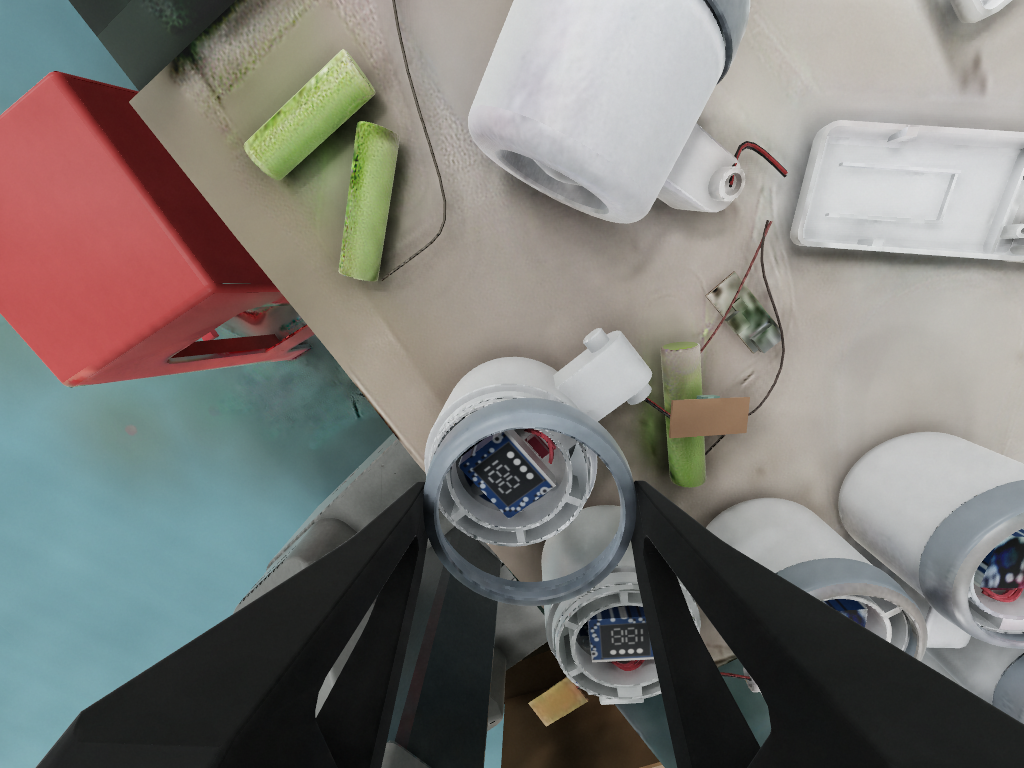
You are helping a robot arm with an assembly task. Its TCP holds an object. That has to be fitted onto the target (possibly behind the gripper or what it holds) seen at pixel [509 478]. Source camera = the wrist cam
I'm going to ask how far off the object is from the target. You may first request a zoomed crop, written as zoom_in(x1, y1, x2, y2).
zoom_in(360, 270, 740, 650)
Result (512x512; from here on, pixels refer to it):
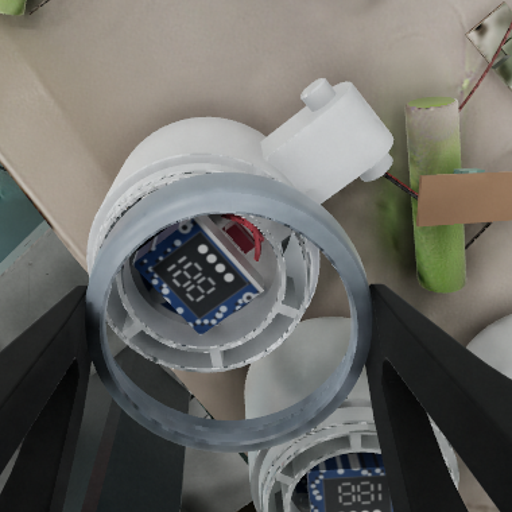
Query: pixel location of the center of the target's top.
(200, 281)
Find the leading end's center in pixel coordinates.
(227, 305)
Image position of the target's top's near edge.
(203, 176)
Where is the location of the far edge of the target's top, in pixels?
(198, 374)
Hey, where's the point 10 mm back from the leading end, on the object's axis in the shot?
(227, 329)
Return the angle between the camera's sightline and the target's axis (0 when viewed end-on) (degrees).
29.6°
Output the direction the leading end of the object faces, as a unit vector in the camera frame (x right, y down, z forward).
[0.03, -0.21, 0.98]
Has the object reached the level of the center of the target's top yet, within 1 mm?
No
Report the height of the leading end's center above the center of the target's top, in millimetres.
9.6 mm
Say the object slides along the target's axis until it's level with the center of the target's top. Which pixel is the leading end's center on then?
(226, 283)
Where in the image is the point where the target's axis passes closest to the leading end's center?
(198, 303)
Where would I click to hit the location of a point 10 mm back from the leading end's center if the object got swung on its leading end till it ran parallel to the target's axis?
(227, 333)
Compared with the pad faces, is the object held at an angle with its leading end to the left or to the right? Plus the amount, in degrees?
Right, 0.5°
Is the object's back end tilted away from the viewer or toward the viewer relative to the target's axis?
Toward
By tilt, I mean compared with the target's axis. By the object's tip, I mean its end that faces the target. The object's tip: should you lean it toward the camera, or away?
toward
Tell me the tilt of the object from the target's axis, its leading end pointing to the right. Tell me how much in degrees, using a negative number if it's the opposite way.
-0.1
